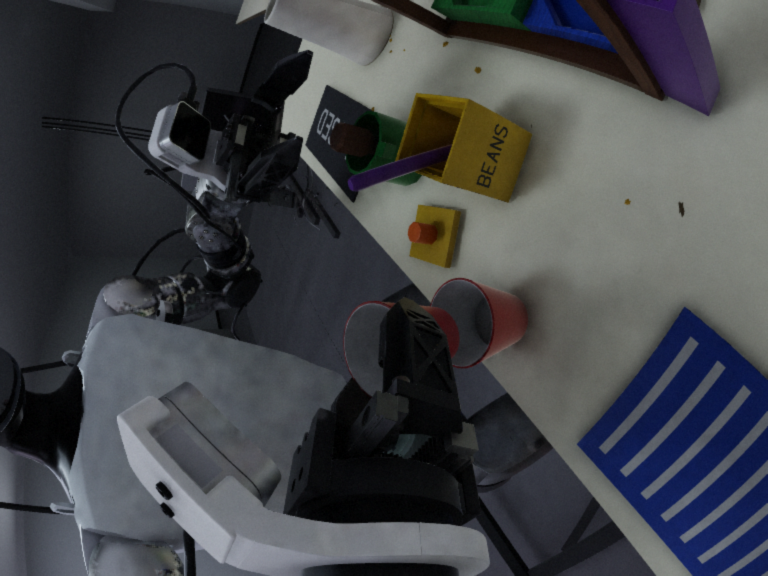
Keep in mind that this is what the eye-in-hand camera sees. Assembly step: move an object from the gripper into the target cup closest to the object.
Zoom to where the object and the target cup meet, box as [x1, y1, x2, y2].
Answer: [300, 200, 510, 410]
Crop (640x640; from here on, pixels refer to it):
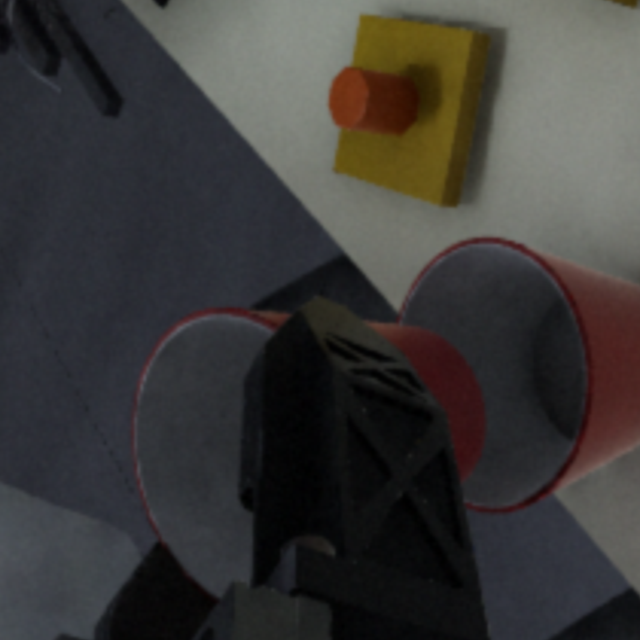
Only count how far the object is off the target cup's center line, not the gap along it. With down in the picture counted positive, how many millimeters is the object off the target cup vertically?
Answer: 5.9 mm
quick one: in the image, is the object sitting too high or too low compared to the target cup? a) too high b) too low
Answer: b
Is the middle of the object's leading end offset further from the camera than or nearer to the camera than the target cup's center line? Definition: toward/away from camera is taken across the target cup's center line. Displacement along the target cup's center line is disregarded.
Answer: Further
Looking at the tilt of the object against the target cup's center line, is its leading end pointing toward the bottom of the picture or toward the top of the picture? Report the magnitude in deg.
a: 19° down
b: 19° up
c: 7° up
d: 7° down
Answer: c
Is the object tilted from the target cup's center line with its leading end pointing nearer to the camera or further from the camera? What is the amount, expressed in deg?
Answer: Further, 10°
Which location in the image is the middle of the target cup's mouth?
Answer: (482, 376)
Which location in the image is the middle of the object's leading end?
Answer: (412, 412)
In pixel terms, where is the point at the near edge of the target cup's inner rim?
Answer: (584, 364)
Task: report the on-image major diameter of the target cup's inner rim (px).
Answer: 260 px
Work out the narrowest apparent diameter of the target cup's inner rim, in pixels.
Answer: 187 px
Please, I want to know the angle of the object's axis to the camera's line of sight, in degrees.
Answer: 38°
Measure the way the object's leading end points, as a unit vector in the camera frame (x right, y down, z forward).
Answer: [0.69, -0.09, 0.71]
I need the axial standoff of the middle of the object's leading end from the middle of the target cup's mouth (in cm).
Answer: 0.65 cm
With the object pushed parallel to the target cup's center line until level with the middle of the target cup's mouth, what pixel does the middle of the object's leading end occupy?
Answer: (435, 410)
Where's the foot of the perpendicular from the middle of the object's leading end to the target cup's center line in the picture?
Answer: (459, 377)
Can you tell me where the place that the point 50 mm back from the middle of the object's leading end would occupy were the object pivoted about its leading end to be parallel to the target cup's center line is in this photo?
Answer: (199, 432)
